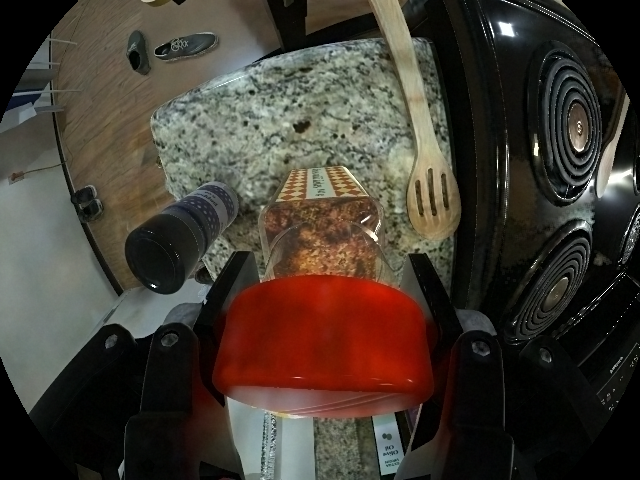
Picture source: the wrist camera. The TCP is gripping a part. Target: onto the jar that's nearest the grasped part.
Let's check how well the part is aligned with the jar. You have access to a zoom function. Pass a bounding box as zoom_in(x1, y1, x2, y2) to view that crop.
zoom_in(170, 140, 510, 480)
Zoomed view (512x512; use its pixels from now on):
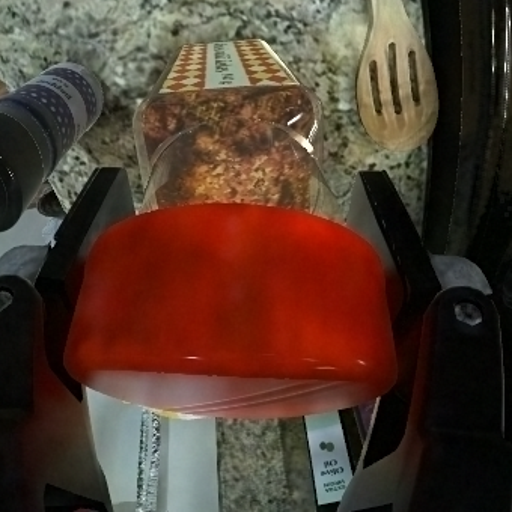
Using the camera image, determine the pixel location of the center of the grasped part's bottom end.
(234, 293)
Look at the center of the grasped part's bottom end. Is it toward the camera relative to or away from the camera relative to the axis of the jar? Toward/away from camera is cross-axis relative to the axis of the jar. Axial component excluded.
Toward
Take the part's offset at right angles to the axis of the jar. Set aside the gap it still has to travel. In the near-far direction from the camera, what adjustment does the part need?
Move it farther from the camera.
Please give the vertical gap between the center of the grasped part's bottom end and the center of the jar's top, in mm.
14.9 mm
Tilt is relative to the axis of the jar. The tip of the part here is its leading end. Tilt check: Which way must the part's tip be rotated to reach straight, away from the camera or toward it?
The tip must be rotated 14° away from the camera.
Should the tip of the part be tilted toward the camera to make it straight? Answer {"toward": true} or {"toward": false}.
{"toward": false}
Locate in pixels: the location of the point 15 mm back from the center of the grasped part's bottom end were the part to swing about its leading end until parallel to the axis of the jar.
(239, 359)
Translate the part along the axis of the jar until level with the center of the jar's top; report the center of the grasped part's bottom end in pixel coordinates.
(230, 244)
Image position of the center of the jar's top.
(241, 255)
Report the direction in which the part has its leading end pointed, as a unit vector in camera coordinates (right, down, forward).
[0.06, -0.66, 0.75]
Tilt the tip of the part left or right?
Left
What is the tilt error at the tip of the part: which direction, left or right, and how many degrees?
Right, 7°
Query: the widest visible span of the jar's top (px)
214 px
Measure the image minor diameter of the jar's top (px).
159 px
